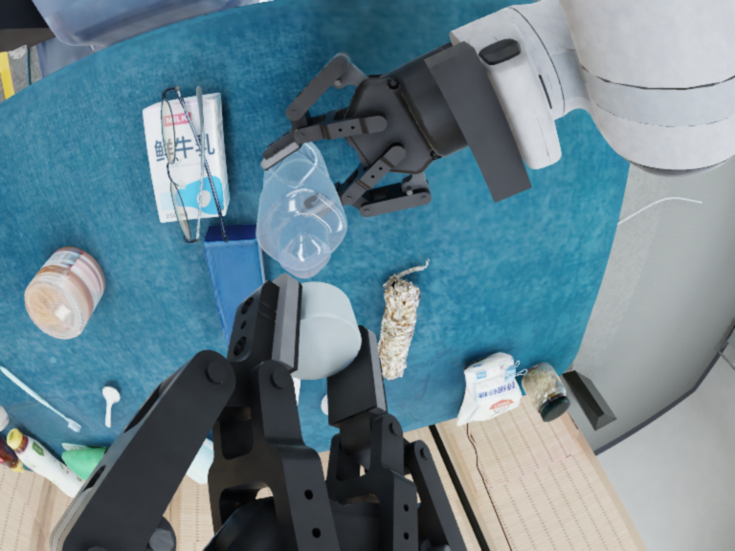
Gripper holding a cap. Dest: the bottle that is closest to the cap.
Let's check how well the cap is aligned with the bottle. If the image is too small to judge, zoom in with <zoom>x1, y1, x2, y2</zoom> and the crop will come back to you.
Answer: <zoom>160, 190, 370, 400</zoom>
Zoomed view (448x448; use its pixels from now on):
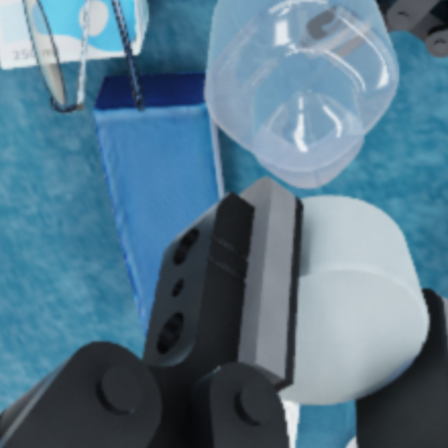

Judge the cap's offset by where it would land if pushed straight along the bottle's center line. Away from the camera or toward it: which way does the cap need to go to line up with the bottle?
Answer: away

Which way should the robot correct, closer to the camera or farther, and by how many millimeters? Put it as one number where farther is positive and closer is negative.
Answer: +7.5 mm
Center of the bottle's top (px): (308, 142)
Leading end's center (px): (319, 271)
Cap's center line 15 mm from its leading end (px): (329, 329)
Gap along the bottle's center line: 58.0 mm
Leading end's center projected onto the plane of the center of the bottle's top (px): (297, 117)
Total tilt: 1.1°
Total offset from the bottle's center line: 7.7 mm
